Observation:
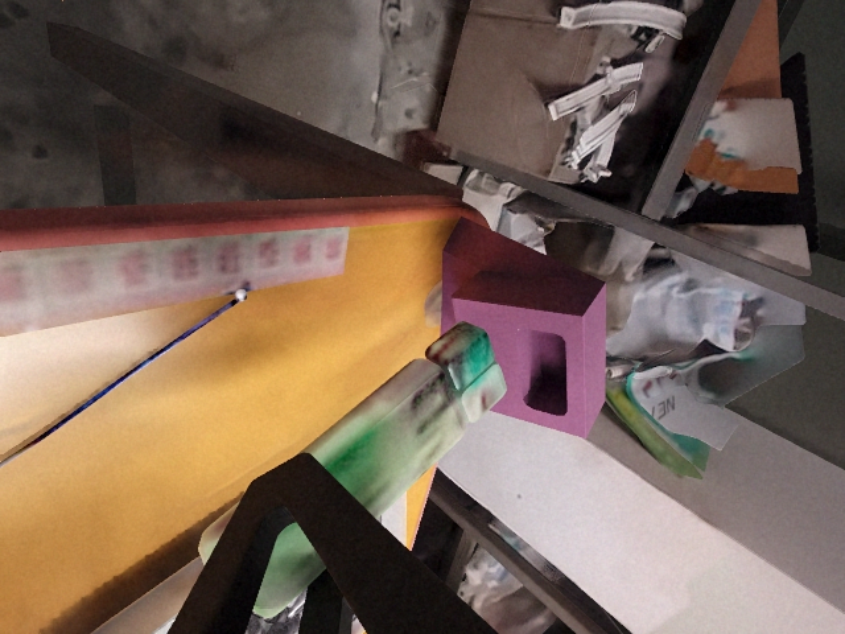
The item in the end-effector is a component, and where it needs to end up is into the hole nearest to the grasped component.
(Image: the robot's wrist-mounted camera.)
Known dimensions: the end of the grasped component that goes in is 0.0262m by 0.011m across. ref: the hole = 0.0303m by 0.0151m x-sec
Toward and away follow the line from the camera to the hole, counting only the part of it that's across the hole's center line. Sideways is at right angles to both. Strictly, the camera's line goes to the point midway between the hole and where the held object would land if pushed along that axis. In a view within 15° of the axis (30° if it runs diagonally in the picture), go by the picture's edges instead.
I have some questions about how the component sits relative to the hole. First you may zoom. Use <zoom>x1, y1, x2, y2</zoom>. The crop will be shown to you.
<zoom>260, 110, 730, 580</zoom>
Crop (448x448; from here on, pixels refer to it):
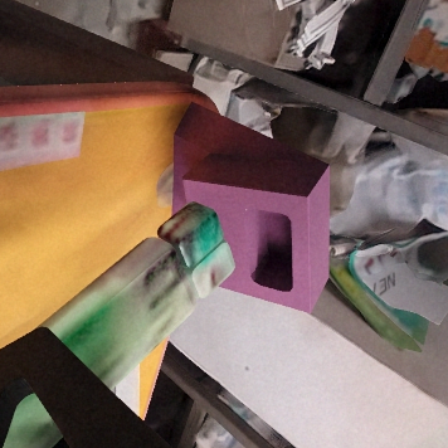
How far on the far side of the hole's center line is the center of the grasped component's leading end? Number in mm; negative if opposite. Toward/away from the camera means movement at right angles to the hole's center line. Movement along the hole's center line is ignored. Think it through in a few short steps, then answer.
Leading end at (218, 233), hole at (268, 251)
Gap along the axis ≈ 10.5 mm
Pushed straight in, it lands at (233, 216)
Its miss has a component of 7.2 px to the near side
Scale that way ≈ 2.32 px/mm
Offset = 7.2 / 2.32 = 3.1 mm
Answer: -3.1
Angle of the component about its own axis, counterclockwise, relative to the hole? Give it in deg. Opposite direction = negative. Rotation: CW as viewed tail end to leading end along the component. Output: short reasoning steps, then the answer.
Across its leading end, its midline runs from (207, 228) to (230, 239)
Matched to the hole, that would run from (206, 228) to (230, 239)
So it's rolled about 2° counterclockwise
Answer: 2
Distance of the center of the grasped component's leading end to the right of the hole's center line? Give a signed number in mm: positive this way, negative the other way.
-15.5
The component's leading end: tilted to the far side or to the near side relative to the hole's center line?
near side
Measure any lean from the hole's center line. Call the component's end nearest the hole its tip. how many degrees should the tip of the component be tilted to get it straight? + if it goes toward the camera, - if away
-18°
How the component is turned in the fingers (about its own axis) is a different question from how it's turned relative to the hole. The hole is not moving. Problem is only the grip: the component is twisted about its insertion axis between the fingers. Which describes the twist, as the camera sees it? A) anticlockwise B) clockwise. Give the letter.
B
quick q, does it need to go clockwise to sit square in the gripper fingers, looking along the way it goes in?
no
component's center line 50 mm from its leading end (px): (88, 349)
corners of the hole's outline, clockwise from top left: (242, 207), (290, 215), (294, 294), (250, 282)
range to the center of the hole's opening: 14.5 cm
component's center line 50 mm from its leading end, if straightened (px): (115, 351)
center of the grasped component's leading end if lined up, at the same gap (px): (255, 271)
